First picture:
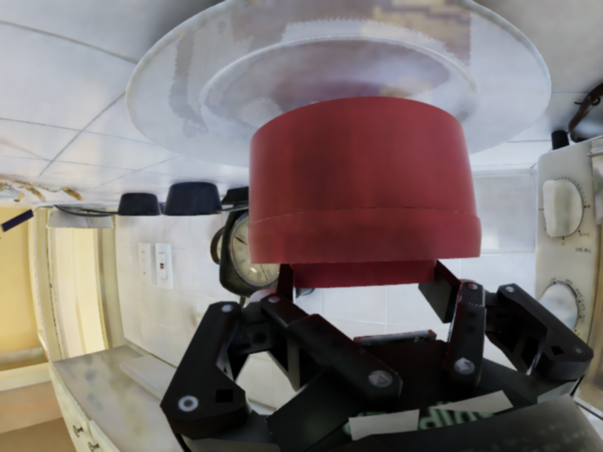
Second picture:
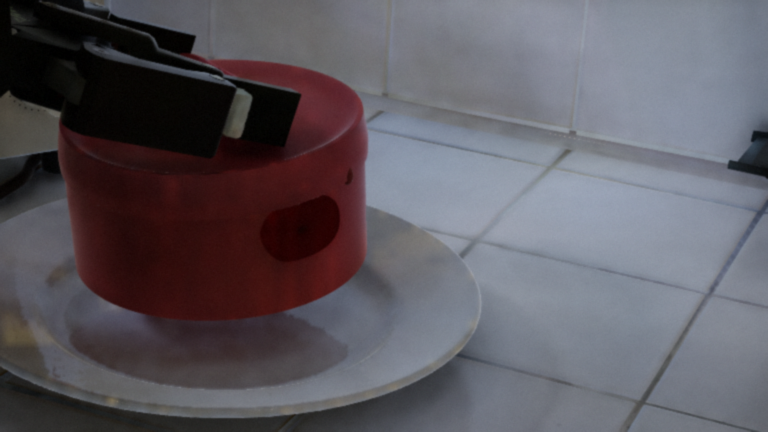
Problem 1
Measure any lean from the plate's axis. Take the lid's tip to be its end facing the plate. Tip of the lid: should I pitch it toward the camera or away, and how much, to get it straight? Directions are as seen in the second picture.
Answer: Toward, 2.5°

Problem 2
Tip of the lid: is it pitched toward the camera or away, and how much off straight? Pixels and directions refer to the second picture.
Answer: Away, 2.5°

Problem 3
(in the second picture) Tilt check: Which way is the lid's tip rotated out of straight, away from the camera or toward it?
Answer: The tip is rotated 2.5° away from the camera.

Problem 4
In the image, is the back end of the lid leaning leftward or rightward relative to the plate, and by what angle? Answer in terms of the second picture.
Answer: Leftward, 4.9°

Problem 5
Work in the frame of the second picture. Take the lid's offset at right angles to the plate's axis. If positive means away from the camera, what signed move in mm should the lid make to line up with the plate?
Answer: -13.4 mm

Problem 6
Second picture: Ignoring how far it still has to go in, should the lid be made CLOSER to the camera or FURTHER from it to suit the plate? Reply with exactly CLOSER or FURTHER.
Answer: CLOSER

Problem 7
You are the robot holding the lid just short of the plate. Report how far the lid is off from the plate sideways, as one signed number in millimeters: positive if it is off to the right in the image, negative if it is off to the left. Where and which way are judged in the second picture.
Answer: +2.0 mm

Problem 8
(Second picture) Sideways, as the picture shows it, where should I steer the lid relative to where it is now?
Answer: Further left

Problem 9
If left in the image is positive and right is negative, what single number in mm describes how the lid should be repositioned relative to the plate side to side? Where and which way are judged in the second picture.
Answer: +2.0 mm
